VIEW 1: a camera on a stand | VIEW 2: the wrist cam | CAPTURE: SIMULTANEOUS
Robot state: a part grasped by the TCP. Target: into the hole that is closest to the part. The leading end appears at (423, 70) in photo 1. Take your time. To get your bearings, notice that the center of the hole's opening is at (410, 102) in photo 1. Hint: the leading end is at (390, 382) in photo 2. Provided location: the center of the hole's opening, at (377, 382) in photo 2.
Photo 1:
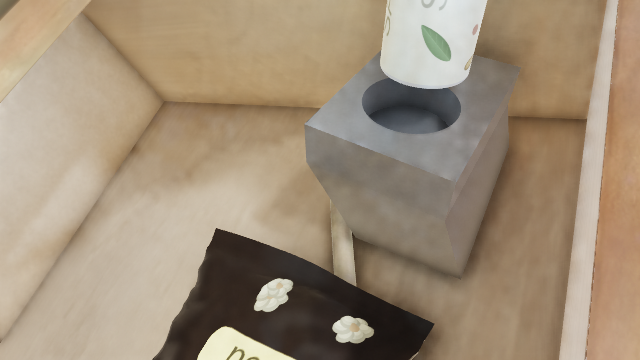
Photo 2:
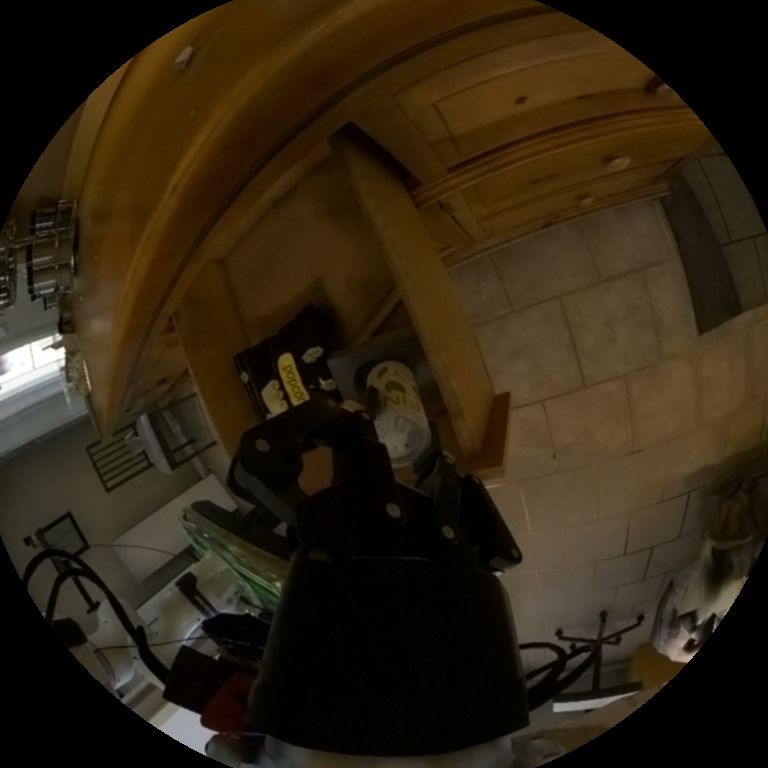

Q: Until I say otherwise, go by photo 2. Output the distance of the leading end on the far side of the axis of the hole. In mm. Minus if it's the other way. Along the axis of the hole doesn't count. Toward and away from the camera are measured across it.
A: -7.4

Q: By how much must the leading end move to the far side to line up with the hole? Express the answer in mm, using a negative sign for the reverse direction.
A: +7.4

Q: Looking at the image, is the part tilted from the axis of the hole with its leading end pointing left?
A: yes

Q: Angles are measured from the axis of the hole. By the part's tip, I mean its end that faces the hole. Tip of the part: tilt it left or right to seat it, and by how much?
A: Right by 5°

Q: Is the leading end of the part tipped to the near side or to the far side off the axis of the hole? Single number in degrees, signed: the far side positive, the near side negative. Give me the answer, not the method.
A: +5

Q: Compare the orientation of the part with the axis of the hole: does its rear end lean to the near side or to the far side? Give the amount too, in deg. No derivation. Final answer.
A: near side, 5°
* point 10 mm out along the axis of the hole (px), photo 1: (413, 84)
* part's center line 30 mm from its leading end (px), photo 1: (435, 3)
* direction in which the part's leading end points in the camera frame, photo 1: [-0.02, 0.77, 0.63]
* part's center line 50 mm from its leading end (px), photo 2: (393, 408)
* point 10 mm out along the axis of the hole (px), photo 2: (376, 387)
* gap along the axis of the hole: 9.6 mm
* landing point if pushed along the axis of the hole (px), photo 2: (391, 377)
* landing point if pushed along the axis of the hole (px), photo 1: (419, 87)

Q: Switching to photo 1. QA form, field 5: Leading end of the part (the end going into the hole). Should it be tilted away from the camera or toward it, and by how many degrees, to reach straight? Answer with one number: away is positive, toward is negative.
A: 7°
